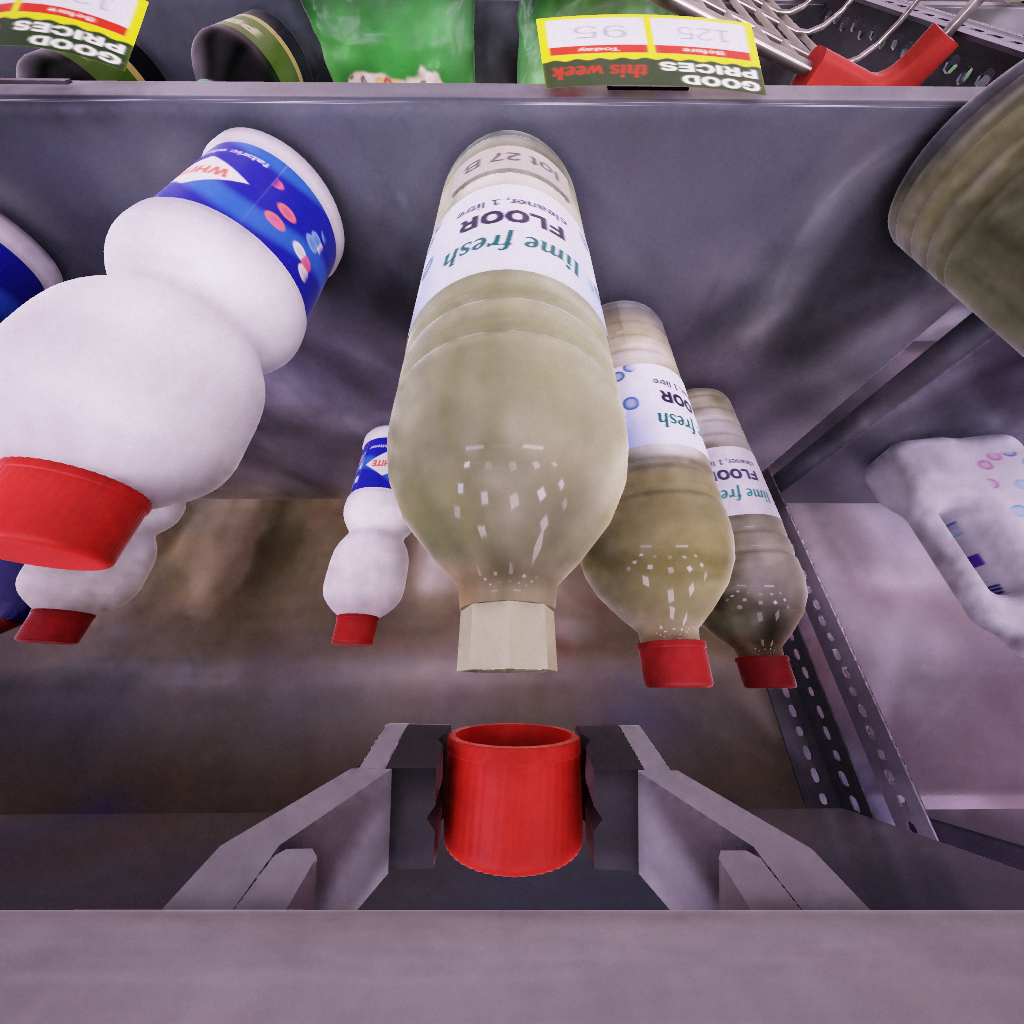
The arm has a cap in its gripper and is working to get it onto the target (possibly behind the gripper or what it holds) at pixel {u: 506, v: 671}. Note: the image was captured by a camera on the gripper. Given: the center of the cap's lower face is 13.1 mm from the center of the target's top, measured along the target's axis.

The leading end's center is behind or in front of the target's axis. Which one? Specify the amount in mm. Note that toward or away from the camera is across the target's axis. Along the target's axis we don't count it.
Can't tell exactly from this view: somewhere between 8.0 mm in front and 12.0 mm behind. I'd look again from closer, or from another side.
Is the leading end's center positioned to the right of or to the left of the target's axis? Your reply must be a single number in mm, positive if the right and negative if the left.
1.7
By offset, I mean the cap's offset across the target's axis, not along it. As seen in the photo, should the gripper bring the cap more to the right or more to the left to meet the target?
It should bring it more to the left.
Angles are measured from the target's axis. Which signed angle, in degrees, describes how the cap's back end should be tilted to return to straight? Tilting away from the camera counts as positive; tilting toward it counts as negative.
-3.7°
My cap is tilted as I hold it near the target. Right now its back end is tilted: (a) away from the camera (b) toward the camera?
a
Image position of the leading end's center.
(513, 733)
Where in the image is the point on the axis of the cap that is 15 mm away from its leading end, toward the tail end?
(513, 816)
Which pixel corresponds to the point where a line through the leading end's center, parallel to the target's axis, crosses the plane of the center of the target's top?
(513, 671)
